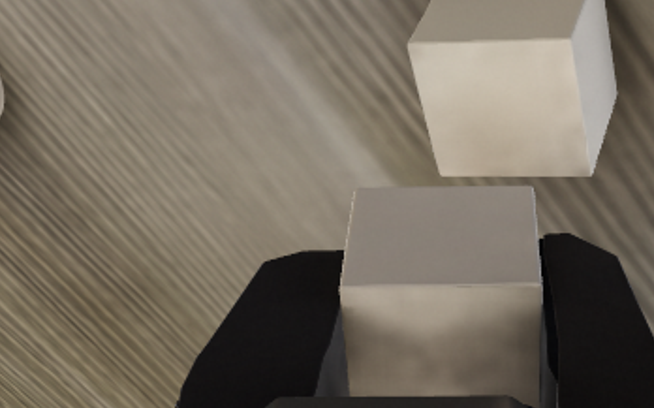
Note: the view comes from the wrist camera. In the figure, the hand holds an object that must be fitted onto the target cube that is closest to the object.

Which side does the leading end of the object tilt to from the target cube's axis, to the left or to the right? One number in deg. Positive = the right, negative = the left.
-12
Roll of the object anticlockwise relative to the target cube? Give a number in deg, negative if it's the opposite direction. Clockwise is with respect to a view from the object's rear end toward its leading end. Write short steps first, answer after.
Across its leading end, its midline runs from (360, 262) to (532, 259)
Matched to the target cube, that would run from (362, 273) to (531, 248)
So it's rolled about 9° clockwise
So: -9
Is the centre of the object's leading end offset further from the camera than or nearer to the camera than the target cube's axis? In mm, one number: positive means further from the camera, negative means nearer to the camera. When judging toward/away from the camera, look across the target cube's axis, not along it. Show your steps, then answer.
Leading end at (446, 261), target cube at (500, 113)
Gap along the axis ≈ 30.9 mm
Pushed straight on, it lands at (492, 151)
Its miss has a component of 38.2 px further from the camera
Scale that way ≈ 4.2 px/mm
Offset = 38.2 / 4.2 = 9.1 mm
So: 9.1
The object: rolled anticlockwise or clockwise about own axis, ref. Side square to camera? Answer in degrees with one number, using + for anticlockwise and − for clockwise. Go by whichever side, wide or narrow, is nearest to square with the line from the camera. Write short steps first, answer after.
Across its leading end, its midline runs from (360, 262) to (532, 259)
Square to the camera, that would run from (359, 259) to (532, 262)
So it's rolled about 2° anticlockwise
So: 2
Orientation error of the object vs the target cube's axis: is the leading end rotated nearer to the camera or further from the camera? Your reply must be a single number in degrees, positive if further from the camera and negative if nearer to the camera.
13
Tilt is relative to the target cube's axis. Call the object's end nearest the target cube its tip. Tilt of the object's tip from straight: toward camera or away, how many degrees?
Away, 13°
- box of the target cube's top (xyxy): [403, 39, 593, 181]
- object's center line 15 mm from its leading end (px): (445, 314)
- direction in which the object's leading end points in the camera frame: [-0.02, -0.56, 0.83]
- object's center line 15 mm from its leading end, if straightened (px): (420, 323)
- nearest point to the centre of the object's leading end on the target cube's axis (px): (453, 222)
